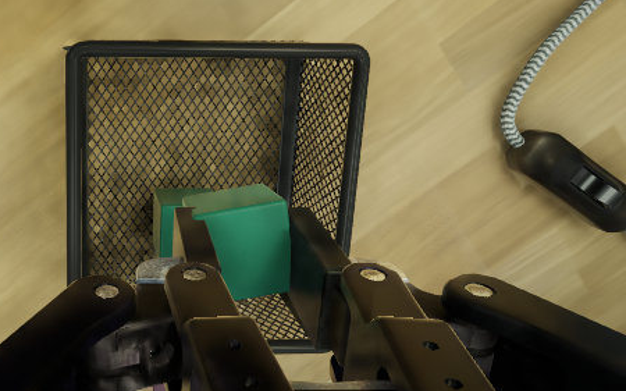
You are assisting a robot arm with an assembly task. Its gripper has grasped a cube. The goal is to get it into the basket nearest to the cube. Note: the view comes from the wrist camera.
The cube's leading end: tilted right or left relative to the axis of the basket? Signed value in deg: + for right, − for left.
3.4
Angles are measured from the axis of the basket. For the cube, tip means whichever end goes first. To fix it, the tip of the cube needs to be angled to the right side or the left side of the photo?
It needs to be angled to the left side.
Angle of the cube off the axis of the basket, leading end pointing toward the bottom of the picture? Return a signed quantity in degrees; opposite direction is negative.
4.9
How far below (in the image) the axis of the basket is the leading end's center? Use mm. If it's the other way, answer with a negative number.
-1
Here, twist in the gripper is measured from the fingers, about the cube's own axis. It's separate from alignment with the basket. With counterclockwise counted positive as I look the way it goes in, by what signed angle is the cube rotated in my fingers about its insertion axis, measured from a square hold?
9.3°
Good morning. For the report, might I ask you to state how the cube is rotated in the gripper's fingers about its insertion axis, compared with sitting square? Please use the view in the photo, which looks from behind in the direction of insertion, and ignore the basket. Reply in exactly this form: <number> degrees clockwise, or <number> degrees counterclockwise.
9.3 degrees counterclockwise
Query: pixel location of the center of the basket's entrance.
[212, 209]
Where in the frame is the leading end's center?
[227, 229]
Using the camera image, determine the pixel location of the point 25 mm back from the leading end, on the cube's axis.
[244, 254]
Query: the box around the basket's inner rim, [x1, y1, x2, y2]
[77, 56, 358, 348]
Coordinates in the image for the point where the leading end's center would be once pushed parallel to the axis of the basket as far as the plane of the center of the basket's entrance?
[213, 207]
